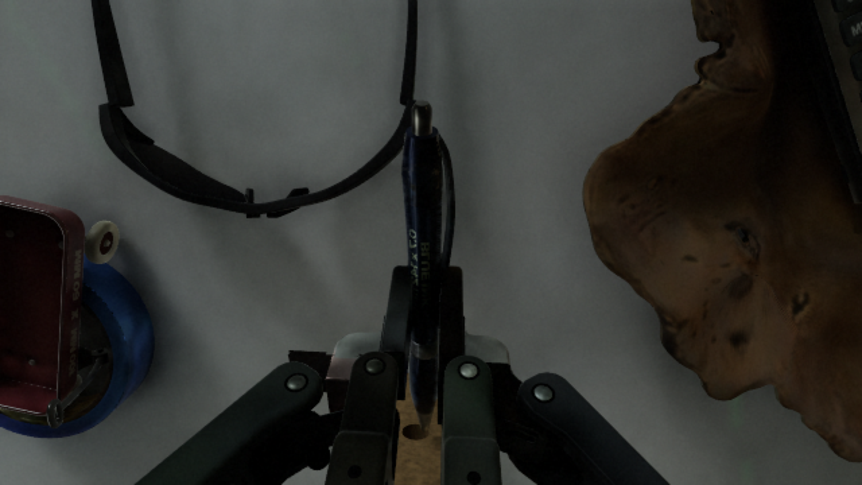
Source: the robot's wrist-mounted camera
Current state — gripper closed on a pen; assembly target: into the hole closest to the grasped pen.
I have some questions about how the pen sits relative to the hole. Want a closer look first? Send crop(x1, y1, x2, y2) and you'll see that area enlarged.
crop(360, 340, 500, 480)
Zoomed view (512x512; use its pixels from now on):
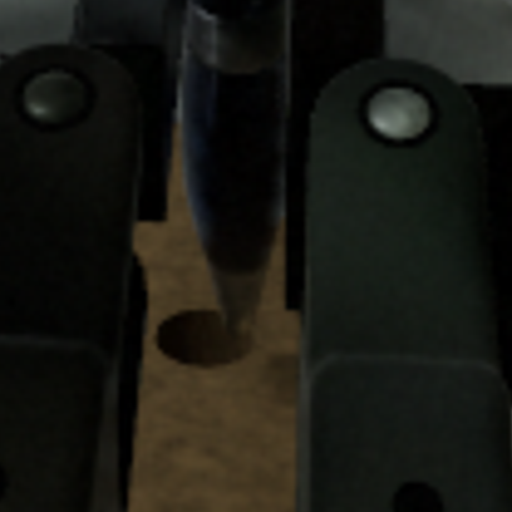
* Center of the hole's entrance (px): (204, 337)
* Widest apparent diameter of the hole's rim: 100 px
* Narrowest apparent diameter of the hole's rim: 58 px
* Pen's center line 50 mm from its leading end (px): (236, 41)
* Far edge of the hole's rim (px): (206, 309)
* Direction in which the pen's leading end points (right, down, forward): [0.00, 0.78, 0.62]
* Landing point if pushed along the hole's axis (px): (236, 376)

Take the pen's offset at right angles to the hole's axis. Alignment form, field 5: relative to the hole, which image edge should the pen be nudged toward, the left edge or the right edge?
Left edge

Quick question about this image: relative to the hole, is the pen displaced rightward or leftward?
It's displaced rightward.

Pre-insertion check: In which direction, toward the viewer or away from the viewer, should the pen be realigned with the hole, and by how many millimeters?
Away from the viewer, 7.3 mm

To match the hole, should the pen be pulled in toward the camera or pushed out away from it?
Pushed out

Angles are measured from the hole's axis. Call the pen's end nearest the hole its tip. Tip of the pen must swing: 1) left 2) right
1

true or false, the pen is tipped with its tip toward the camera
false
